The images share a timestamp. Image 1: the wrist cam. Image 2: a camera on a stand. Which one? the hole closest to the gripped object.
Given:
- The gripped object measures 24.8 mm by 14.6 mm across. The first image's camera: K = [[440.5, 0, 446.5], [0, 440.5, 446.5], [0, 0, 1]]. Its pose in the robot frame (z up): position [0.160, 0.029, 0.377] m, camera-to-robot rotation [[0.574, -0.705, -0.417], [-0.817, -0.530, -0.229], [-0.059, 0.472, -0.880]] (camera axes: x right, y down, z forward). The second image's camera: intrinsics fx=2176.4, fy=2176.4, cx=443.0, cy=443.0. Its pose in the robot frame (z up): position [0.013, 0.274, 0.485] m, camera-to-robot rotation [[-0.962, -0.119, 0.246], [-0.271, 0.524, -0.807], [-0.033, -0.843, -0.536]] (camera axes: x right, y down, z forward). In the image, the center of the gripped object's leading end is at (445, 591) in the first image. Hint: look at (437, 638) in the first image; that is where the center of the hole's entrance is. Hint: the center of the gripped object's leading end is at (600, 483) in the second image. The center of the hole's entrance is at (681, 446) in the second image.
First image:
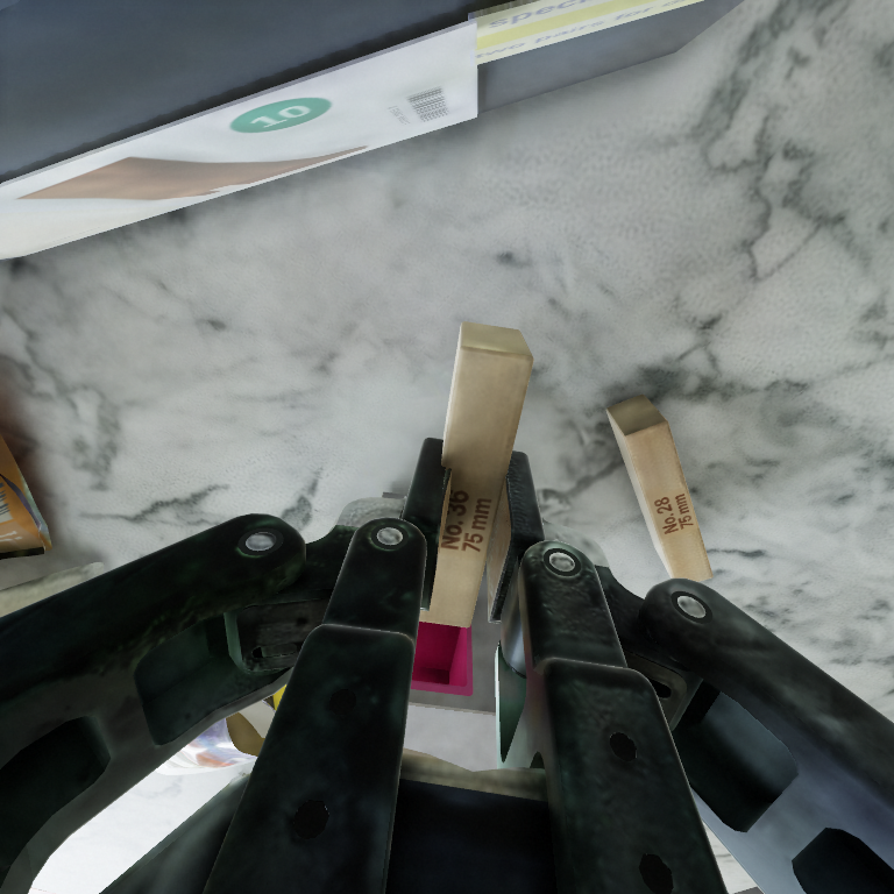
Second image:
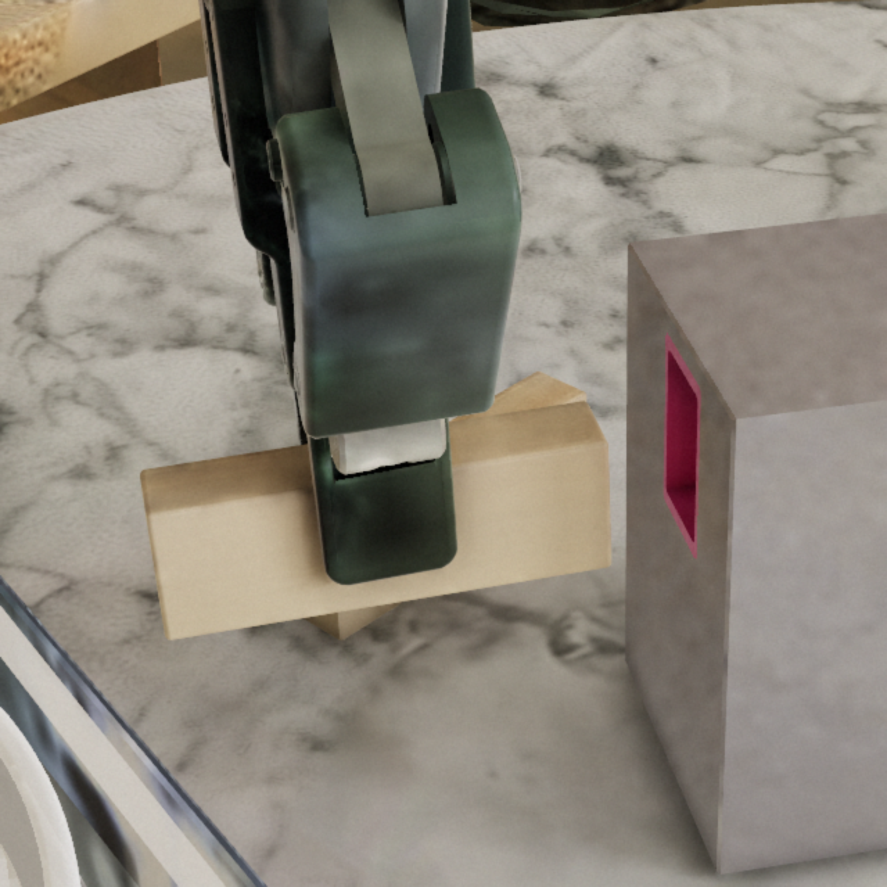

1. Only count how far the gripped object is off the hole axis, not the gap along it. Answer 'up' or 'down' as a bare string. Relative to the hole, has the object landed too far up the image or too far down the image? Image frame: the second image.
down
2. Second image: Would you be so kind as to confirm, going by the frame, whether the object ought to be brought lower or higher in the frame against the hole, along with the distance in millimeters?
Higher, 4.4 mm
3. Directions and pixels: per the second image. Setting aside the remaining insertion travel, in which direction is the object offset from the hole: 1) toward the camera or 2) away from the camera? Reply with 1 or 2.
2
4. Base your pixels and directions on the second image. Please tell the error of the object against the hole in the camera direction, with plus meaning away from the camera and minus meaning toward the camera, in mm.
+2.9 mm
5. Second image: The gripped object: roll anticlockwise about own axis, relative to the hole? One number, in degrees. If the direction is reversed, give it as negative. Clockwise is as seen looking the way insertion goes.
-1
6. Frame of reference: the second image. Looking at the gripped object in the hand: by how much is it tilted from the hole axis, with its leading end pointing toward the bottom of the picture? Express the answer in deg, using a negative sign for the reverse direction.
-2
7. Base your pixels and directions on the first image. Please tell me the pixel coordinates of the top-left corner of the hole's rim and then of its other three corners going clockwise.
(412, 597), (466, 604), (467, 687), (402, 678)
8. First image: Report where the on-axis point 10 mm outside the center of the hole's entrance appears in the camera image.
(442, 615)
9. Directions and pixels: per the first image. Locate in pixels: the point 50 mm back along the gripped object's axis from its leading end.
(474, 439)
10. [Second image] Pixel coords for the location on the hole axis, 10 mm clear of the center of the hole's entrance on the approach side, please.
(622, 453)
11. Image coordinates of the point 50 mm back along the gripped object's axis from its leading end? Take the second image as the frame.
(303, 531)
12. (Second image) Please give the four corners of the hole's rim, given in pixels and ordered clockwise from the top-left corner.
(668, 347), (697, 398), (694, 544), (665, 490)
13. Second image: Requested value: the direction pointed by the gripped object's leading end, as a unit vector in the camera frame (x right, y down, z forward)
[0.98, -0.15, 0.13]
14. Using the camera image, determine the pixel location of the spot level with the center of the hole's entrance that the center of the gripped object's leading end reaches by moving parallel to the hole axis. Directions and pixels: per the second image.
(680, 473)
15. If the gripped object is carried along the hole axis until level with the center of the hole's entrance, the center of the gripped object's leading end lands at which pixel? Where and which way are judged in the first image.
(438, 623)
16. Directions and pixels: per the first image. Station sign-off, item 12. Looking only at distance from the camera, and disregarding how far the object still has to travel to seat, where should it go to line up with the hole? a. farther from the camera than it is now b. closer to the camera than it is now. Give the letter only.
b
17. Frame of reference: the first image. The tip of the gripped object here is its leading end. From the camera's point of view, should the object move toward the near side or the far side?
Toward the near side.
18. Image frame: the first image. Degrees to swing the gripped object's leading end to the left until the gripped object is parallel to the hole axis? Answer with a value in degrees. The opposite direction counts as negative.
1
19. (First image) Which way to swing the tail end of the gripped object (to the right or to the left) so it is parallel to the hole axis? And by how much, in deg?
Right, 1°
